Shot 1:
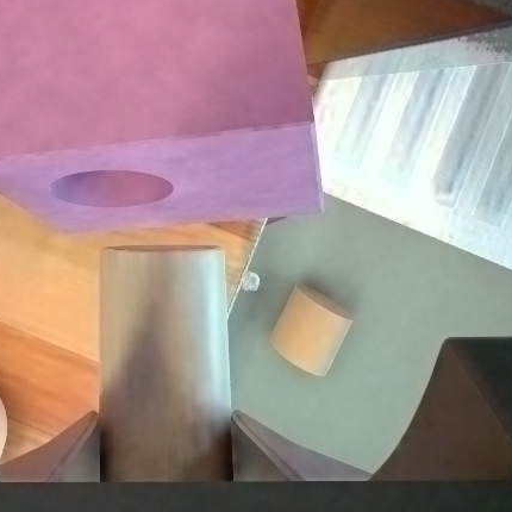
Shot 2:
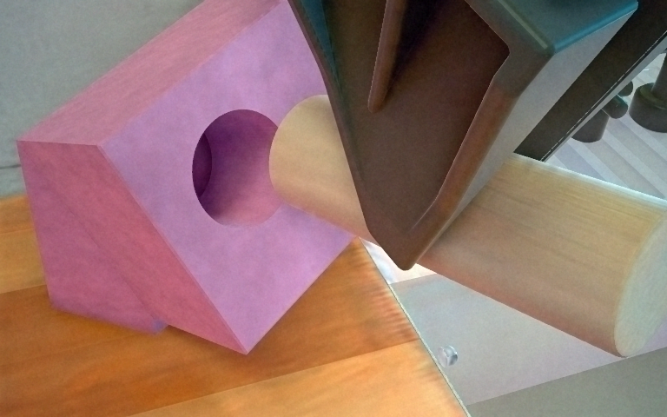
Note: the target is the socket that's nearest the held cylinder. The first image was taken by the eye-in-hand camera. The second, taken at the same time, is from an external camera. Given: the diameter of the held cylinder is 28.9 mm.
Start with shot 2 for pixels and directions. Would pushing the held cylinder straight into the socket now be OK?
Not yet. Swing the held cylinder's back end 13° up in the image and 6° toward the camera, pivoting on its leading end. Shift the held cylinder 5.8 mm down in the image and 10.3 mm toward the camera. Then guide it straight in.
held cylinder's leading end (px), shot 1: (161, 246)
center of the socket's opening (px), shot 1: (111, 190)
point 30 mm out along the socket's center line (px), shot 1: (110, 322)
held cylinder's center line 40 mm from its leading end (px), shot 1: (165, 439)
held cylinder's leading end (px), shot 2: (311, 151)
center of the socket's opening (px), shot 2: (244, 169)
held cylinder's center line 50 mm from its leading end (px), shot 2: (475, 214)
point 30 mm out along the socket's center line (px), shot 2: (320, 176)
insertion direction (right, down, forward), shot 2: [-0.66, -0.09, 0.75]
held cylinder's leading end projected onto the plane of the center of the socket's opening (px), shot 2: (278, 149)
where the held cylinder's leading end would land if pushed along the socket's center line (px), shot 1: (159, 188)
